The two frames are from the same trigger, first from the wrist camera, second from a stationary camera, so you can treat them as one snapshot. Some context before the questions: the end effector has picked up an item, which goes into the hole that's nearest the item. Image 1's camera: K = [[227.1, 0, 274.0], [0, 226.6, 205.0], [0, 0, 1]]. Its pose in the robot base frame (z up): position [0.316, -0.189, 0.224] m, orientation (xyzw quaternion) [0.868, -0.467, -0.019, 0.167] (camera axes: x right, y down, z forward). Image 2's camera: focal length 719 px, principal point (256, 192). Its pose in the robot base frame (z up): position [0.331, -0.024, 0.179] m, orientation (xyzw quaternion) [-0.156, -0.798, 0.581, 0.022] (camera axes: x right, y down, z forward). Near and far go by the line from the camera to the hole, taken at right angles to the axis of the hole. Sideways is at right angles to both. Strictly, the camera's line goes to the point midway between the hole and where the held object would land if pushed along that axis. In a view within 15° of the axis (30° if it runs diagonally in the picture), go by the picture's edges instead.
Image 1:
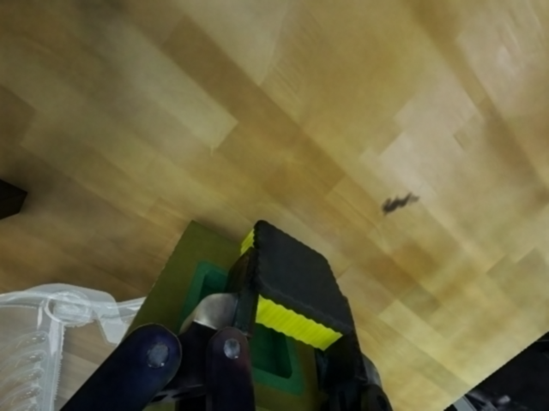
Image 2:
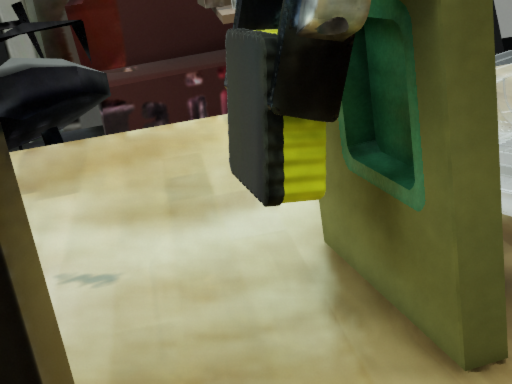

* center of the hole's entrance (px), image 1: (244, 316)
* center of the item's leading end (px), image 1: (279, 290)
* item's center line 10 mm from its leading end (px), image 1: (291, 278)
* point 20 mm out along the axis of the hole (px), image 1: (265, 288)
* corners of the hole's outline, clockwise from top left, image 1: (206, 266), (277, 300), (294, 381), (186, 343)
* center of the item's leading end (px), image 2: (300, 109)
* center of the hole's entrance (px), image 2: (371, 97)
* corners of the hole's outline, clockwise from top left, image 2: (332, 13), (401, 20), (416, 194), (348, 155)
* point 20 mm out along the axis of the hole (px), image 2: (314, 109)
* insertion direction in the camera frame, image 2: [0.95, -0.22, 0.22]
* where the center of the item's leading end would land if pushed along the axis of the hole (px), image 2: (362, 96)
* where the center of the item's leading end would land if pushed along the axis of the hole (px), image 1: (256, 320)

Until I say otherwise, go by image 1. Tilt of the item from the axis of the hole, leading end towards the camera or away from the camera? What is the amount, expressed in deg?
6° away

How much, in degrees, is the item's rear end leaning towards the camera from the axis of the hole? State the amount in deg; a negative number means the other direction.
6

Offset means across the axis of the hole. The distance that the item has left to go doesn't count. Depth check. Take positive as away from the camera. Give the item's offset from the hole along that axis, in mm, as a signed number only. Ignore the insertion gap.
+4.2

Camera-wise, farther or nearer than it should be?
Farther

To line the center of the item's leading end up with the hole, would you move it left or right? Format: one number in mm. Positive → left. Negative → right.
6.2

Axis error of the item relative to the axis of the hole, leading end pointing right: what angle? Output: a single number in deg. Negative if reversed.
-5

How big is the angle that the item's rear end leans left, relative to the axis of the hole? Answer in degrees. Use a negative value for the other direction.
-5
